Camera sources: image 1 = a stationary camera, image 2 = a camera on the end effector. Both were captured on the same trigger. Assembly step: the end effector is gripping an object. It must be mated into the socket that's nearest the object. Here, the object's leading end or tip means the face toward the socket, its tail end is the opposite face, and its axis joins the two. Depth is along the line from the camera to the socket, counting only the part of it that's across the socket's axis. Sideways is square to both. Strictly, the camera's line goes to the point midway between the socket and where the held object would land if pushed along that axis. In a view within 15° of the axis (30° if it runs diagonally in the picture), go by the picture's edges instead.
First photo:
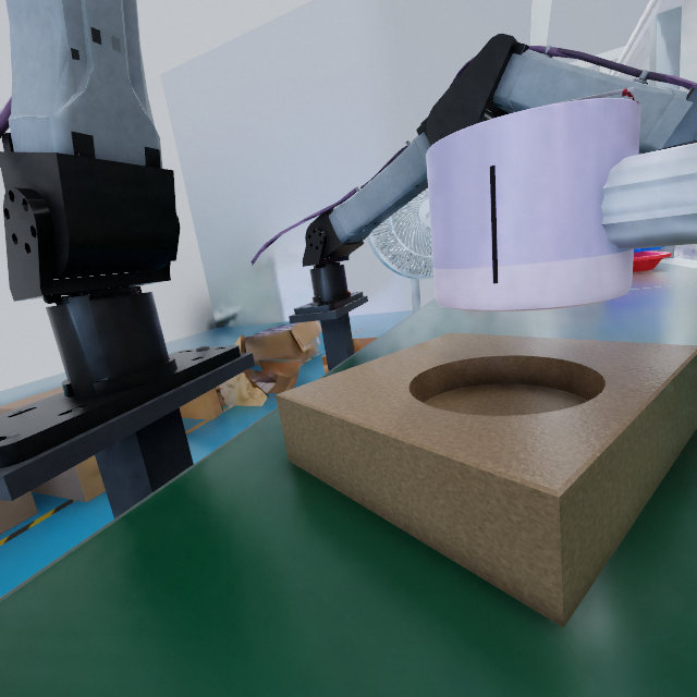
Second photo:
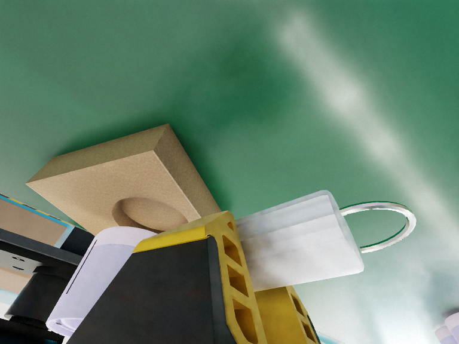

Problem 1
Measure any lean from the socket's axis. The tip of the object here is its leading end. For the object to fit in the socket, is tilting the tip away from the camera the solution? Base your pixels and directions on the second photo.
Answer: No
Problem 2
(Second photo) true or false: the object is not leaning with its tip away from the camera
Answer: false
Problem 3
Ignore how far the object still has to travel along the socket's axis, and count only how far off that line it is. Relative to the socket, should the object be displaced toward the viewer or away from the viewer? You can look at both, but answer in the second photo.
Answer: Away from the viewer
